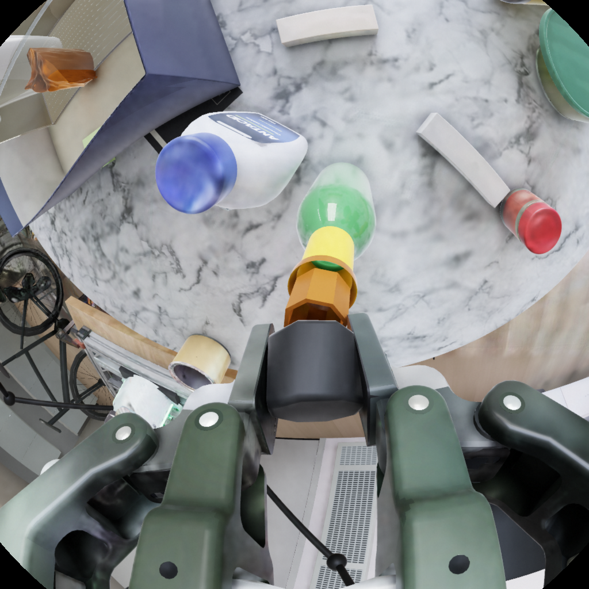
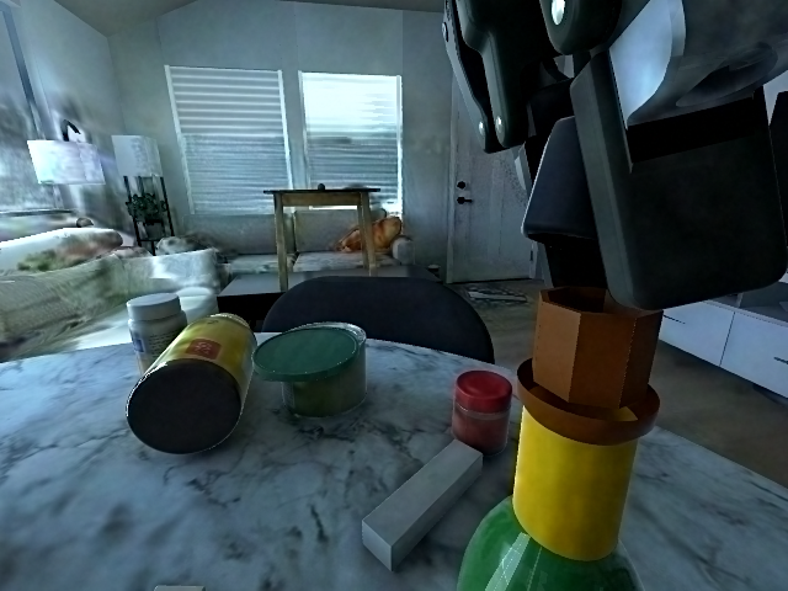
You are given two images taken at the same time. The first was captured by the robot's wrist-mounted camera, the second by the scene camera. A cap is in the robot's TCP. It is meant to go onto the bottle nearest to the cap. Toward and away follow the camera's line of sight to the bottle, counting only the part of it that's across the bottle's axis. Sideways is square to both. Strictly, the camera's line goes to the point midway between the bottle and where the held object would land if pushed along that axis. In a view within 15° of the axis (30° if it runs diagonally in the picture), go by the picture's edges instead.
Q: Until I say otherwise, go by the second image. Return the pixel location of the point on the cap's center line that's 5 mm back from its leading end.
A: (593, 222)
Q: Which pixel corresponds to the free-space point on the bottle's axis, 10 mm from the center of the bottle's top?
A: (603, 250)
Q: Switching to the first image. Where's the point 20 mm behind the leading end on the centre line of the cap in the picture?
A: (316, 407)
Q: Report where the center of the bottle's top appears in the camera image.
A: (314, 324)
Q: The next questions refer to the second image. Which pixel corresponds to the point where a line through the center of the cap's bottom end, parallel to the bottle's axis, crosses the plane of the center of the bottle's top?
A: (578, 297)
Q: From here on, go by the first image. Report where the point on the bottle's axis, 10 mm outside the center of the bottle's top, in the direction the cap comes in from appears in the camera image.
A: (309, 347)
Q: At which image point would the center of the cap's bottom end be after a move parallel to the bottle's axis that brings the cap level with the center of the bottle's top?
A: (317, 318)
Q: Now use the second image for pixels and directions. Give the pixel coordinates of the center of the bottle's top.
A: (595, 299)
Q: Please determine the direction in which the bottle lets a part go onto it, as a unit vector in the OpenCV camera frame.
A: [0.01, 0.96, 0.28]
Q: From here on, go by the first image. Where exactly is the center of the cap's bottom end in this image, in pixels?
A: (312, 341)
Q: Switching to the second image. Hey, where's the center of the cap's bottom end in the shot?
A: (585, 247)
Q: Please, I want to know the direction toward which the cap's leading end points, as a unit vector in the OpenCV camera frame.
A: [-0.25, 0.96, 0.11]
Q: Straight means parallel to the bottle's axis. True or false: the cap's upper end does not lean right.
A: false
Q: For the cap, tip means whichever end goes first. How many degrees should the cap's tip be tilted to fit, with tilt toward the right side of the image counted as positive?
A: 8°
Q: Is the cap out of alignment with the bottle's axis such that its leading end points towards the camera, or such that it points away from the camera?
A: Towards
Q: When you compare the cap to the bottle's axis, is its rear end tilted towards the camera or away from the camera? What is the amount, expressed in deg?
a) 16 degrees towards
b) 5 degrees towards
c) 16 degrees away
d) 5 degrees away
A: c
